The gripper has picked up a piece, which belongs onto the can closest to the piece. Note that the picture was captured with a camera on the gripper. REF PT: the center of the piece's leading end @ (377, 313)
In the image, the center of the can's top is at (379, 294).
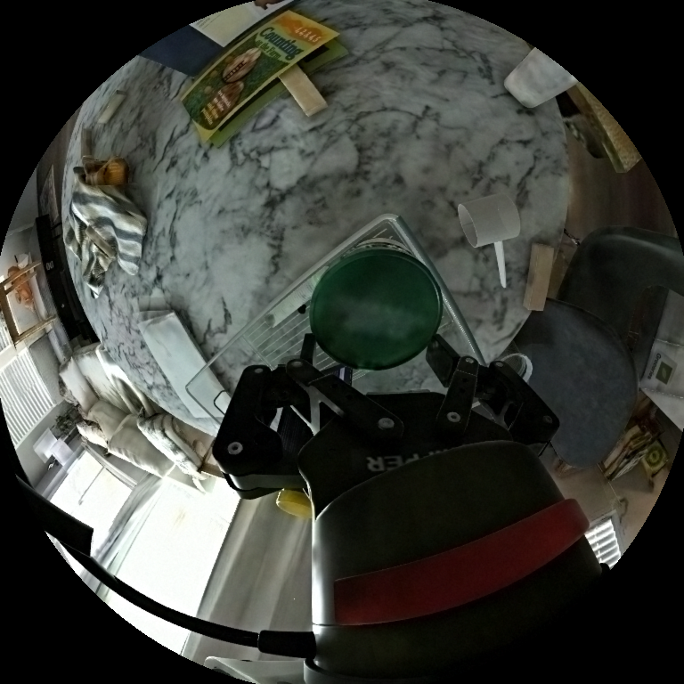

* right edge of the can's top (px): (431, 301)
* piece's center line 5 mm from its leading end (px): (378, 317)
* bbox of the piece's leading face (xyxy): [309, 247, 439, 365]
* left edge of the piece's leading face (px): (308, 313)
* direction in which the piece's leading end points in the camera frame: [-0.04, -0.57, 0.82]
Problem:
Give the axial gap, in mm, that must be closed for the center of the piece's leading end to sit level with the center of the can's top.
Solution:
Unclear at this size: roughly 36 to 57 mm. A closer look would help.
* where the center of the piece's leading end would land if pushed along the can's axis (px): (379, 292)
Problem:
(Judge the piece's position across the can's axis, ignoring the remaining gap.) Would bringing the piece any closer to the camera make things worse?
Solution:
Yes
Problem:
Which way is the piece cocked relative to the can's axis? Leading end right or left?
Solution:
left
